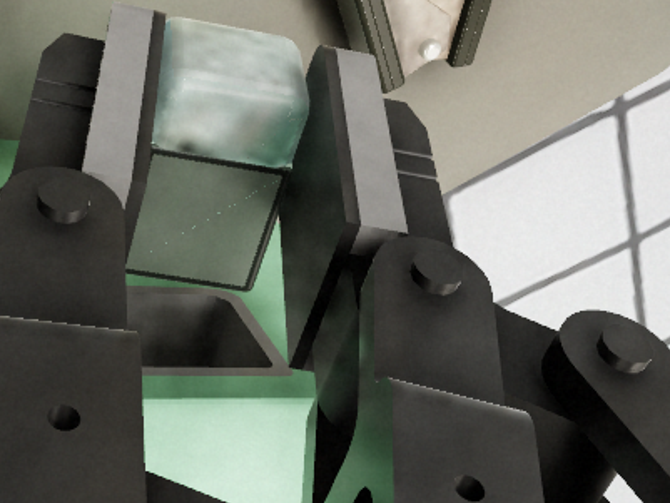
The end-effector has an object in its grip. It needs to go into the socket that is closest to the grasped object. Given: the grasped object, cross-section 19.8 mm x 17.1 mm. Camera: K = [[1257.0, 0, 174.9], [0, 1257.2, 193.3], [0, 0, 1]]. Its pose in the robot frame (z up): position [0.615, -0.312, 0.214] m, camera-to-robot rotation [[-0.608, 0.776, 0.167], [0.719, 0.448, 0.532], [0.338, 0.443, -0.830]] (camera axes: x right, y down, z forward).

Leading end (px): (179, 246)
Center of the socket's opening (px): (178, 328)
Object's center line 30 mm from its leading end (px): (232, 67)
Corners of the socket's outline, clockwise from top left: (84, 290), (225, 295), (275, 367), (123, 366)
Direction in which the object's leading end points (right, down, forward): [-0.22, 0.78, 0.59]
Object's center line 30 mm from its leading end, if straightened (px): (230, 45)
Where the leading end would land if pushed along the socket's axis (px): (165, 304)

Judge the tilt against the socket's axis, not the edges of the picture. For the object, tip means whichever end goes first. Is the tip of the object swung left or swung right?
It's swung left.

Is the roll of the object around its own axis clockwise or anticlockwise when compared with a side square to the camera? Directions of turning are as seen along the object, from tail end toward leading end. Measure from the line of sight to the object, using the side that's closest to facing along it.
Anticlockwise

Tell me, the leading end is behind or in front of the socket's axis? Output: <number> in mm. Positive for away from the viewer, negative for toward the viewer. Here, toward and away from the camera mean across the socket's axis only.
6.1

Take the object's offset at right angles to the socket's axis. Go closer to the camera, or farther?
Closer.

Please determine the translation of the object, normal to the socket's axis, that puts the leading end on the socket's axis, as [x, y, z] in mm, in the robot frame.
[0.2, -0.4, 6.6]

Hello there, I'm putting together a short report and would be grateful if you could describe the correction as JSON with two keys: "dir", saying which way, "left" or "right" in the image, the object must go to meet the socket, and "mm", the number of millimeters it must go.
{"dir": "right", "mm": 2.6}

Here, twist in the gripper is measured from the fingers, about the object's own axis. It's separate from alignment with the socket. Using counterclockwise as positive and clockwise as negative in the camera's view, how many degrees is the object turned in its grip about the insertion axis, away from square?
+3°

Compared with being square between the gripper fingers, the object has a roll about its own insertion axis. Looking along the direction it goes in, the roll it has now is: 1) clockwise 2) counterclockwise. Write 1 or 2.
2

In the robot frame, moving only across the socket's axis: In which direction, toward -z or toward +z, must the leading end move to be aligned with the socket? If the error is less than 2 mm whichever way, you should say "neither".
+z

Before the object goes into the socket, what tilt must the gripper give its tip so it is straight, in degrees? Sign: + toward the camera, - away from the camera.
+13°

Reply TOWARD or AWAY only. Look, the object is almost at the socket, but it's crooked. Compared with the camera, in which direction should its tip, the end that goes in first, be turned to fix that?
TOWARD

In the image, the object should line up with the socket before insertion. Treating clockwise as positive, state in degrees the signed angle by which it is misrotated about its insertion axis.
+15°

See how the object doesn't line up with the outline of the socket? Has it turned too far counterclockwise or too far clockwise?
clockwise
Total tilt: 13°
